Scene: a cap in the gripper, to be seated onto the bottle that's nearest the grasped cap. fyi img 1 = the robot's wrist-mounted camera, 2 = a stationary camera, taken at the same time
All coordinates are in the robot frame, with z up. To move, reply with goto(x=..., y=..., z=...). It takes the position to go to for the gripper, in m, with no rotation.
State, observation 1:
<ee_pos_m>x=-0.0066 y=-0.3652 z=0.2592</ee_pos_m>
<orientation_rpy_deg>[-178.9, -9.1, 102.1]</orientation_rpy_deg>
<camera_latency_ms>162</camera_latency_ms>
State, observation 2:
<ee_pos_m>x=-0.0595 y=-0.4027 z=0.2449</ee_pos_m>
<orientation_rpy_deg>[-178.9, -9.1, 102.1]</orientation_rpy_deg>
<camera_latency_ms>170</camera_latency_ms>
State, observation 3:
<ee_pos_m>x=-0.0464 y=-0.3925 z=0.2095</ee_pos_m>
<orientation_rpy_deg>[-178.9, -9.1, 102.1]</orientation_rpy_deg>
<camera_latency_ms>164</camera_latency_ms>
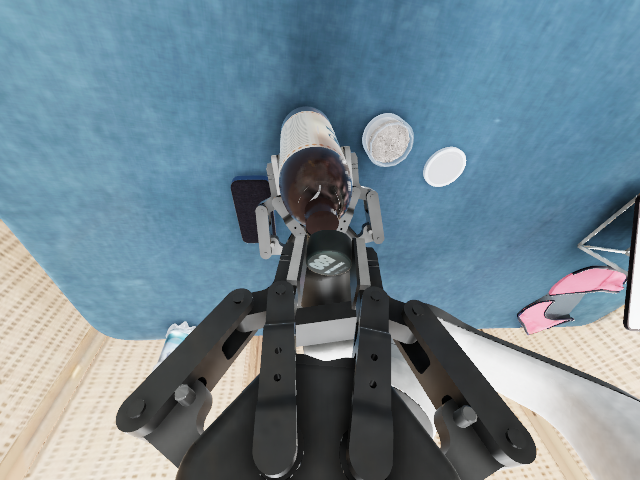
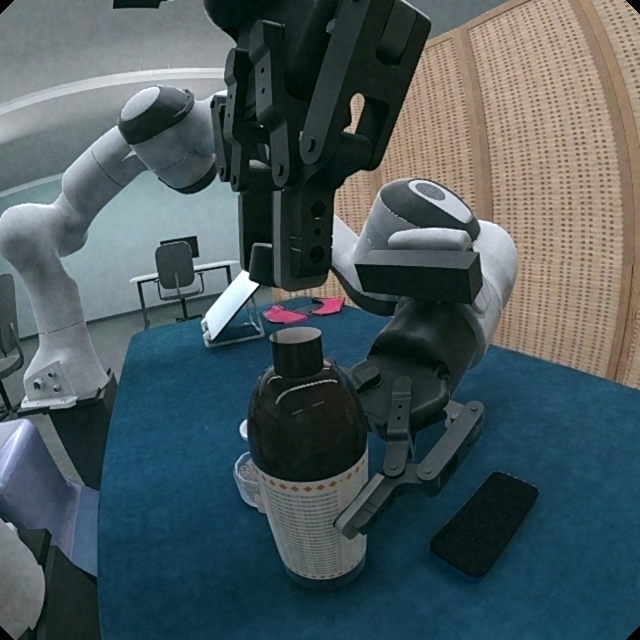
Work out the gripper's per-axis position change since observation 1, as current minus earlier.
x=-0.0398 y=-0.0273 z=-0.0497

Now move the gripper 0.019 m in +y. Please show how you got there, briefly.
Now at x=-0.0464 y=-0.3925 z=0.2095
Move by x=0.0000 y=0.0190 z=0.0000
x: -0.0464 + 0.0000 = -0.0464
y: -0.3925 + 0.0190 = -0.3735
z: 0.2095 + 0.0000 = 0.2095
So: goto(x=-0.0464, y=-0.3735, z=0.2095)
